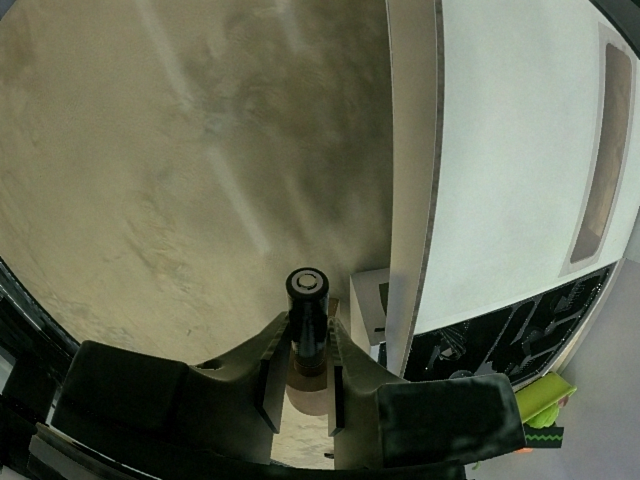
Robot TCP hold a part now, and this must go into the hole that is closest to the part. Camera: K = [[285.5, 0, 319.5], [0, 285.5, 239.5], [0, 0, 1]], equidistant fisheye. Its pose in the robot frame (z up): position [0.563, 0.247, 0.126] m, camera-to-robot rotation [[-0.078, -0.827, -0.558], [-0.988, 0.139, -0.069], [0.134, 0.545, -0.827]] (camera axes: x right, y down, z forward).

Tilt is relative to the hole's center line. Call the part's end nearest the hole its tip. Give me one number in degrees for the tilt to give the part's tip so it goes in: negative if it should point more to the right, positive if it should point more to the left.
-4°
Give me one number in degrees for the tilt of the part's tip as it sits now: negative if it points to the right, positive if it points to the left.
+4°
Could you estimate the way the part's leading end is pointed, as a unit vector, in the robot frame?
[-0.99, 0.08, -0.10]
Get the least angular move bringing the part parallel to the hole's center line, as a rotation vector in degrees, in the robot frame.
[0, 6, 5]
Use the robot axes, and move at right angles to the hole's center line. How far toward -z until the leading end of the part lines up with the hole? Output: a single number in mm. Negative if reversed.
0.3
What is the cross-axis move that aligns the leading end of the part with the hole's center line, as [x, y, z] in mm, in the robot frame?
[0.0, -0.3, -0.3]
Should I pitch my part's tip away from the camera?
No.
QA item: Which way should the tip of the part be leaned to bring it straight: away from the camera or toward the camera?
The tip should be leaned 6° toward the camera.
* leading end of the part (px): (309, 355)
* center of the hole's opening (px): (311, 362)
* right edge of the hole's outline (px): (328, 358)
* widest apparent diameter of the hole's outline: 35 px
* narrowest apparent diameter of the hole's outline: 29 px
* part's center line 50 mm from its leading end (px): (308, 303)
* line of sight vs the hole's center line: 32 deg
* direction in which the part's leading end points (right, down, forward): [-0.02, 0.78, 0.63]
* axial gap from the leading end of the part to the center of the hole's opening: 8.7 mm
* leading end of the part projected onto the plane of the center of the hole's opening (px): (310, 362)
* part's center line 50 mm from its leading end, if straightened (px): (298, 296)
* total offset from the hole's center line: 0.4 mm
